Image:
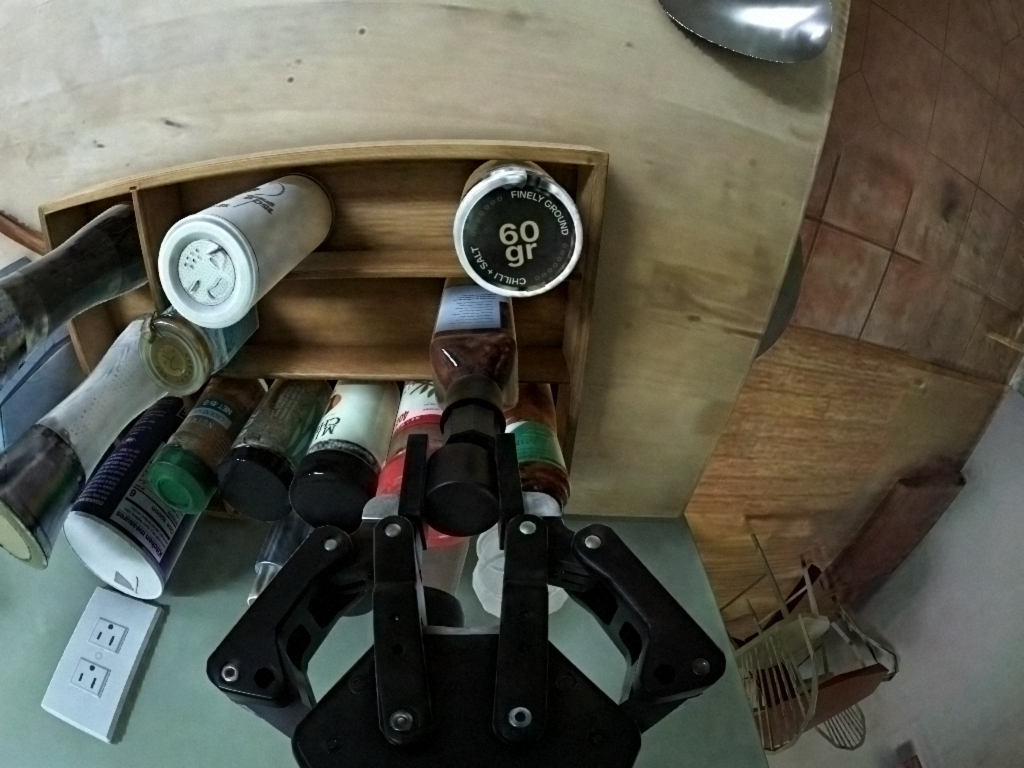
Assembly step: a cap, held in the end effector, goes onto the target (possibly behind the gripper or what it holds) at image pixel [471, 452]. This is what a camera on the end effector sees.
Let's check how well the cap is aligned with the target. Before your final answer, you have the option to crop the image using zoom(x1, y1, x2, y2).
zoom(370, 420, 510, 560)
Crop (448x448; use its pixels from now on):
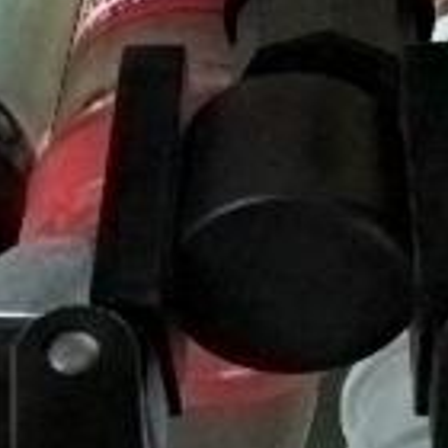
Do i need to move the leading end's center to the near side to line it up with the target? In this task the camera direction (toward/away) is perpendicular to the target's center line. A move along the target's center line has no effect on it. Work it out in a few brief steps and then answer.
Leading end at (294, 163), target at (323, 105)
Gap along the axis ≈ 5.6 mm
Pushed straight on, it lands at (295, 130)
Its miss has a component of 27.0 px to the far side
Scale that way ≈ 6.66 px/mm
Offset = 27.0 / 6.66 = 4.1 mm
Answer: yes
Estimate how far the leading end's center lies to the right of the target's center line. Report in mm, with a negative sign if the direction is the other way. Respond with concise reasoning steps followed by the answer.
Leading end at (294, 163), target at (323, 105)
Gap along the axis ≈ 5.6 mm
Pushed straight on, it lands at (295, 130)
Its miss has a component of 26.6 px left
Scale that way ≈ 8.78 px/mm
Offset = 26.6 / 8.78 = 3.0 mm
Answer: -3.0
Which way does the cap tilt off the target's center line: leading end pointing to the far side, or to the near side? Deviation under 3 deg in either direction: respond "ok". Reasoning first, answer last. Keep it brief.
If it were straight, the cap would be seen about 42° from end-on
It's seen about 41° from end-on
Its rear end leans 42 - 41 = 1° to the near side, so its leading end points to the far side
Answer: ok
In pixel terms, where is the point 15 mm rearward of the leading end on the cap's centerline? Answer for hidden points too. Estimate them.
(294, 257)
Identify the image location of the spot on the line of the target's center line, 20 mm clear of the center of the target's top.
(319, 229)
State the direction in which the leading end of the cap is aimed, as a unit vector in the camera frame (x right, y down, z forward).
[-0.08, -0.51, 0.86]
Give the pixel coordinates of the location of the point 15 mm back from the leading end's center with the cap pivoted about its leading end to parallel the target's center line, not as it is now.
(288, 258)
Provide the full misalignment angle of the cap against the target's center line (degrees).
2
